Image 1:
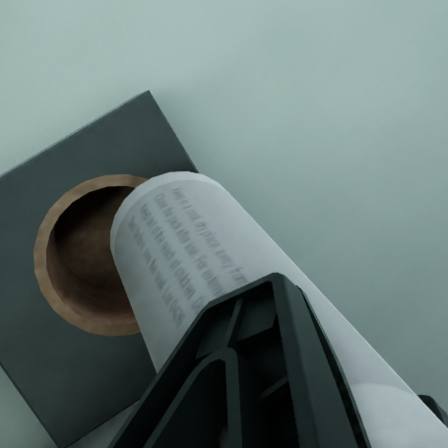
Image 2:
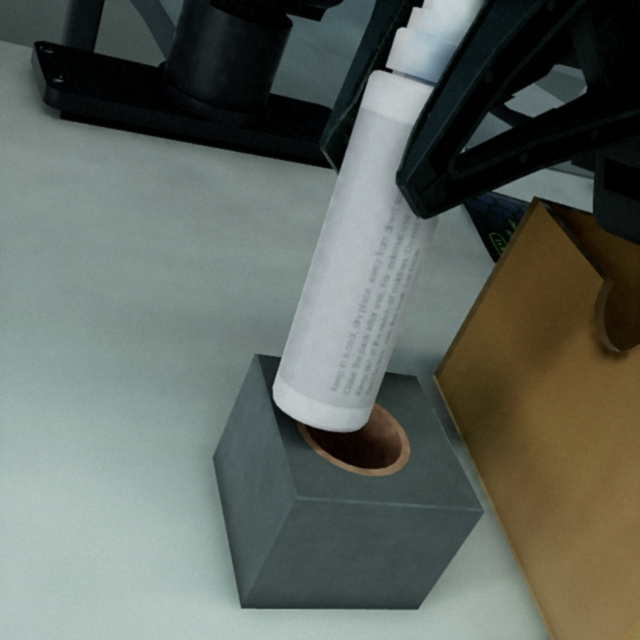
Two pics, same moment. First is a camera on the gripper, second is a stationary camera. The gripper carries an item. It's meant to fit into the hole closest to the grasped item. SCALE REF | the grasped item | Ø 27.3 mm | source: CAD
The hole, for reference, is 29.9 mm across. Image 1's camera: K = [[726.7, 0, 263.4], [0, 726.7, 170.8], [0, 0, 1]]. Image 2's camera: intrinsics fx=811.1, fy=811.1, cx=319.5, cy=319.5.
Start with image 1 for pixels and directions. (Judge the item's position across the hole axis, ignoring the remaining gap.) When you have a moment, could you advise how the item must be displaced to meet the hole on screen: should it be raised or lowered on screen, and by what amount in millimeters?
Lowered, 5.9 mm

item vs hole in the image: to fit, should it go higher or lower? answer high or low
low

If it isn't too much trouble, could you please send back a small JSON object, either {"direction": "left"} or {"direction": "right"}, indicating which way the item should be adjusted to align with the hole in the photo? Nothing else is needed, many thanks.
{"direction": "left"}

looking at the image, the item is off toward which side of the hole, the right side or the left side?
the right side

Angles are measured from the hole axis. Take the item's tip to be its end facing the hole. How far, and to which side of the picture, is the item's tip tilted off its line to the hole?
6.7° to the left

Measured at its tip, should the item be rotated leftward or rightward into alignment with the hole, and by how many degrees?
Rightward, 6.7°

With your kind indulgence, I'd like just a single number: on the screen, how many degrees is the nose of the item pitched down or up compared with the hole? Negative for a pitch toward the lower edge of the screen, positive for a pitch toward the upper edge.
+12.6°

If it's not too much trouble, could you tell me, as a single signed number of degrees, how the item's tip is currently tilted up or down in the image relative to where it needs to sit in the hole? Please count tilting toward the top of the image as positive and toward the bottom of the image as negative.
+12.6°
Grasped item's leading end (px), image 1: (174, 230)
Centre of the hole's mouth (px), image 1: (119, 255)
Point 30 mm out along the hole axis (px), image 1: (125, 288)
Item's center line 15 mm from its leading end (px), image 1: (192, 259)
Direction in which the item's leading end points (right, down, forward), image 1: [-0.34, -0.29, 0.90]
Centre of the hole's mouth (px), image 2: (353, 429)
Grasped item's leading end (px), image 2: (318, 410)
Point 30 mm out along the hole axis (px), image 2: (395, 347)
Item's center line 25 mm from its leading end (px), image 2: (345, 327)
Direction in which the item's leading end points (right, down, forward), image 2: [-0.29, 0.91, 0.30]
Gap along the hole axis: 5.2 mm
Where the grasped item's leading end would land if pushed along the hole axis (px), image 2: (311, 423)
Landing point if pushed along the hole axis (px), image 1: (171, 226)

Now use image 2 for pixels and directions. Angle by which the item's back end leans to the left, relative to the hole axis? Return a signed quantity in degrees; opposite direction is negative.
+7.1
